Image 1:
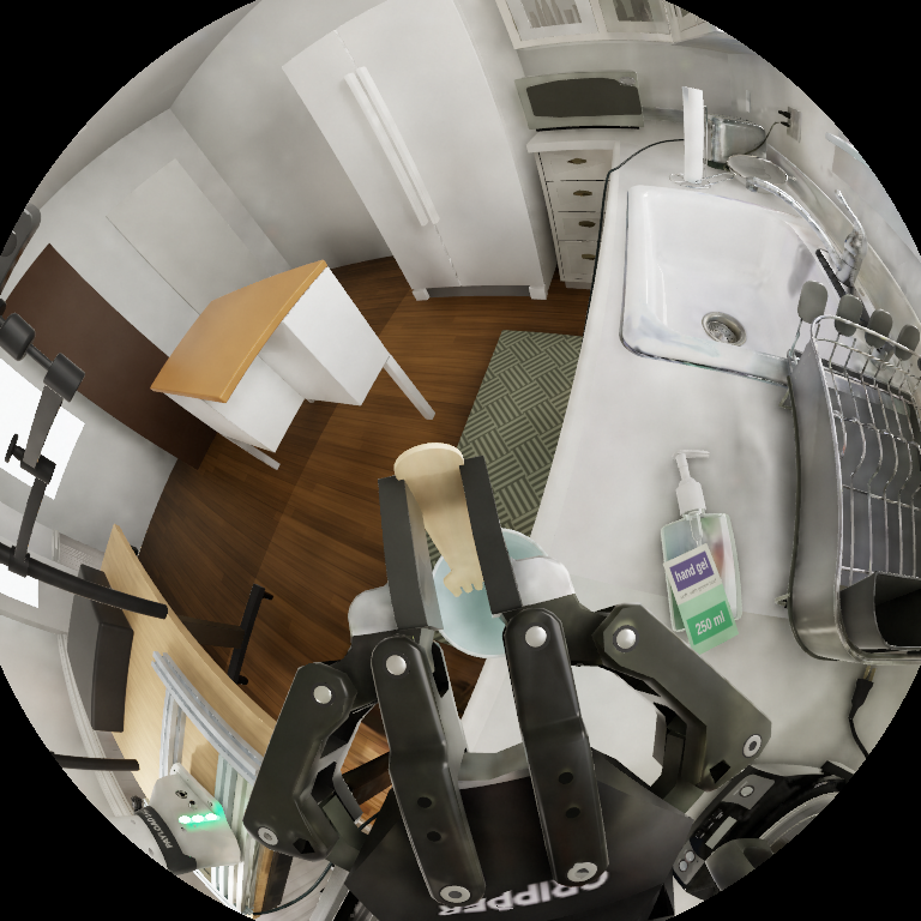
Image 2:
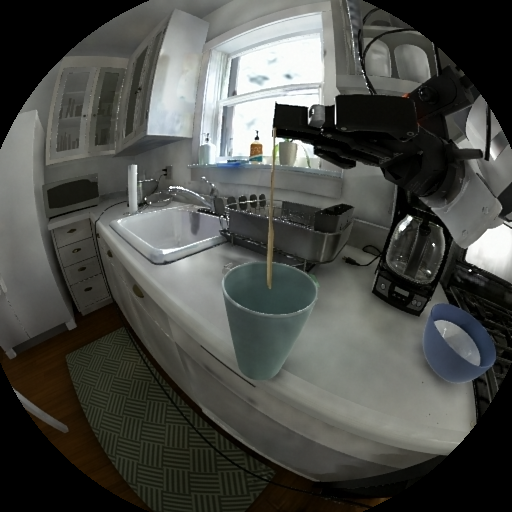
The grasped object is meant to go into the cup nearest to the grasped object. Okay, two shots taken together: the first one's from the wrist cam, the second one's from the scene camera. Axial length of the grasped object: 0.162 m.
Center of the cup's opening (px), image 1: (490, 592)
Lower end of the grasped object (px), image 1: (474, 591)
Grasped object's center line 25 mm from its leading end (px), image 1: (471, 583)
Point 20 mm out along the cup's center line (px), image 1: (482, 588)
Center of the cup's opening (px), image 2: (270, 283)
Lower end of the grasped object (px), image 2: (268, 283)
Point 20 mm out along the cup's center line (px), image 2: (273, 263)
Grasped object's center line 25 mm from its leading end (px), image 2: (270, 254)
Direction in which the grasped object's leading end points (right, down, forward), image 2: [-0.04, 0.98, 0.20]
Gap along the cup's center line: 4.6 mm
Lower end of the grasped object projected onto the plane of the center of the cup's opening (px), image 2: (268, 288)
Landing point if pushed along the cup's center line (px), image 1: (476, 591)
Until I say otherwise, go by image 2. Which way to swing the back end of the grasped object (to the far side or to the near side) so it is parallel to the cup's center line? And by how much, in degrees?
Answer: 13° to the near side
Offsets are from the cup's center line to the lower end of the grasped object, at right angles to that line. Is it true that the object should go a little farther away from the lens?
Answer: Yes
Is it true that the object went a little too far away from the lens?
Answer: No
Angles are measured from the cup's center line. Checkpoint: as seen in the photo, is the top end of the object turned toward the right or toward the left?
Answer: left
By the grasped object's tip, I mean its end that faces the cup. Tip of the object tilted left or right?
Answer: Right
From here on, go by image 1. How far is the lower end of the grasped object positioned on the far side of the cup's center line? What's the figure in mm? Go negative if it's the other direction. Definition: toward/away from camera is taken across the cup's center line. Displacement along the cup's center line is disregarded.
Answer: +8.7
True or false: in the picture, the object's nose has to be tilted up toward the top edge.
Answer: True
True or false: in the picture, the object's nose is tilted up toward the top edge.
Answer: False
